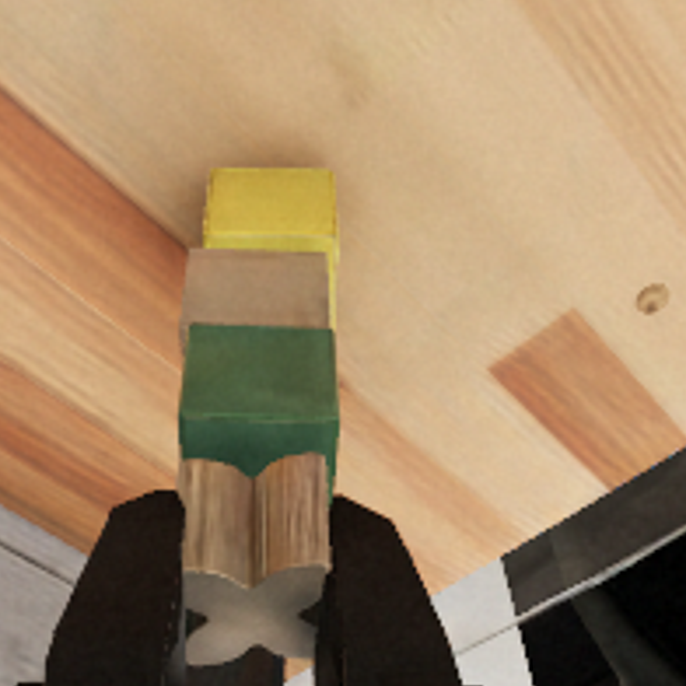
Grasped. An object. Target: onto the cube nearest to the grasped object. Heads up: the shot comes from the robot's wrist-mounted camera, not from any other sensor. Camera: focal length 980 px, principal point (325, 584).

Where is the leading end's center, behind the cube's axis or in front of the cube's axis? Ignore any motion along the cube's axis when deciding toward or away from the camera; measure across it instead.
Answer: in front
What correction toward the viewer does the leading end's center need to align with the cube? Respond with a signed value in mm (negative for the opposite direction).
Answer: -5.6
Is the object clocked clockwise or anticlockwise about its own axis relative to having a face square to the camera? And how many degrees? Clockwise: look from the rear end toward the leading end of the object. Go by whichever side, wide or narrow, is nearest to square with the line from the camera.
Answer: anticlockwise, 6°
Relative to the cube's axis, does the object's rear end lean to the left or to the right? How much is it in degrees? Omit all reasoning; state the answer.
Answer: 0°
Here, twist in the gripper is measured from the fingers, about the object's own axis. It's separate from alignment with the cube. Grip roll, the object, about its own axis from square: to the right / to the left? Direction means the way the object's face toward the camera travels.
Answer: left
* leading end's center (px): (256, 507)
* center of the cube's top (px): (258, 479)
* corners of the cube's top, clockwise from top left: (175, 414), (341, 419), (330, 535), (183, 532)
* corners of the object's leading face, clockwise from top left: (173, 458), (324, 450), (330, 550), (194, 557)
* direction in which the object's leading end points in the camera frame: [-0.03, -0.76, 0.65]
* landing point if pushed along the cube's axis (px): (257, 455)
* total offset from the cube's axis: 5.6 mm
